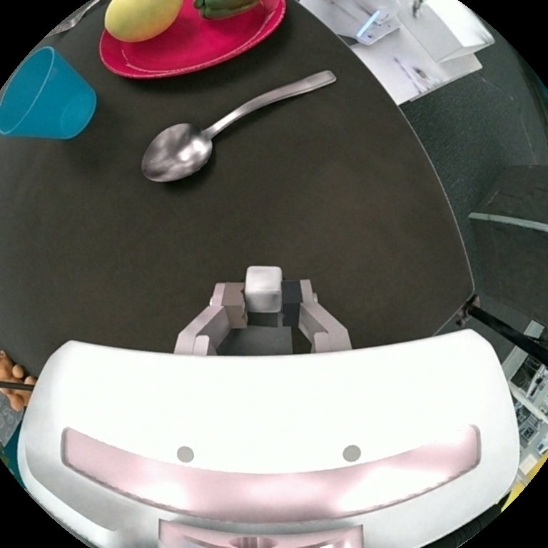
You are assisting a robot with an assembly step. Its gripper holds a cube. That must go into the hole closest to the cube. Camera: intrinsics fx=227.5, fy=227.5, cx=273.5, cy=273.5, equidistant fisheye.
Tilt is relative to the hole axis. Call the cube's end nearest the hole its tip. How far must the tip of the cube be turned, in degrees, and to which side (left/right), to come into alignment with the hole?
8 degrees, left
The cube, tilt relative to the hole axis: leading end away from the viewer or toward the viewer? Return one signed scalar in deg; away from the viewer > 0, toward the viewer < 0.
-1
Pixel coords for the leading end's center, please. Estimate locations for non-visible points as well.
[263, 300]
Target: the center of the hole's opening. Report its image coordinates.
[262, 309]
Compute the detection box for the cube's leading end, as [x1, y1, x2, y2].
[247, 287, 280, 313]
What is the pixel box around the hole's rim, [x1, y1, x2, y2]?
[241, 292, 281, 327]
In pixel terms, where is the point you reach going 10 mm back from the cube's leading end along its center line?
[263, 288]
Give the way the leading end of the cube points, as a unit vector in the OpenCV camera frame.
[-0.04, 0.71, 0.71]
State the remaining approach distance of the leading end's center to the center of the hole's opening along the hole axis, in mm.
12.0 mm
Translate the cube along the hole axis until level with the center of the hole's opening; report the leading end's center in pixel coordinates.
[261, 311]
